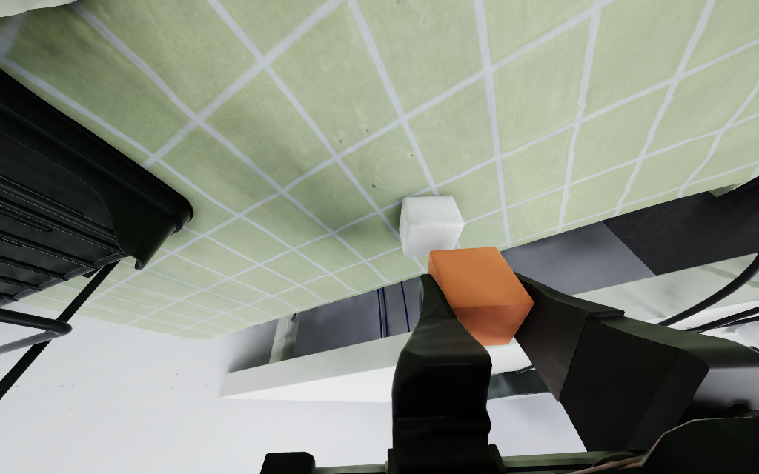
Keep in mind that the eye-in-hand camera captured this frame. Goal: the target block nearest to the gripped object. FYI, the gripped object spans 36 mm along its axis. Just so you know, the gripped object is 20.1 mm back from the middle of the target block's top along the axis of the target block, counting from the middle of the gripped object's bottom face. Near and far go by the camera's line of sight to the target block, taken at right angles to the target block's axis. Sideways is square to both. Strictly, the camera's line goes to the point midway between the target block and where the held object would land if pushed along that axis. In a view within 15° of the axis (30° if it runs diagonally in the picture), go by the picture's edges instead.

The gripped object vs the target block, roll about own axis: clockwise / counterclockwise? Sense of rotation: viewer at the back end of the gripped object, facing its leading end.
Counterclockwise
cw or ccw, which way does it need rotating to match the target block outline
cw
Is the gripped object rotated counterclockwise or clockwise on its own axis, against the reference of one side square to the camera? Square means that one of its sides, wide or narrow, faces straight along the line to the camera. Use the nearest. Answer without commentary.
Clockwise
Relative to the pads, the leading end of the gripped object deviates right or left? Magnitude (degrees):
0 degrees
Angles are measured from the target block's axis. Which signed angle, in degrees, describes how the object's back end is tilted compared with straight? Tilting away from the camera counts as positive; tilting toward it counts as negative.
-12°
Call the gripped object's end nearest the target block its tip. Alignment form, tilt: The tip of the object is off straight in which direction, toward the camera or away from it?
The tip is off straight by 12° away from the camera.
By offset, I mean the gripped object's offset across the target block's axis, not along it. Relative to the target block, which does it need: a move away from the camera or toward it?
toward
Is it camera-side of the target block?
No.
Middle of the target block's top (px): [432, 243]
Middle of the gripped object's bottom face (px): [457, 270]
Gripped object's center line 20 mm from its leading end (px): [469, 299]
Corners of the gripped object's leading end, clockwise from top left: [429, 249], [496, 245], [481, 288], [424, 291]
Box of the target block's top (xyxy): [404, 225, 465, 258]
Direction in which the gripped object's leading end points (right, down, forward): [-0.03, -0.62, 0.79]
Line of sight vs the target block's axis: 54 degrees
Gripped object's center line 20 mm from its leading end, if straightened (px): [468, 303]
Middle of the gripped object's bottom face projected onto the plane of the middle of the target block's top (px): [447, 243]
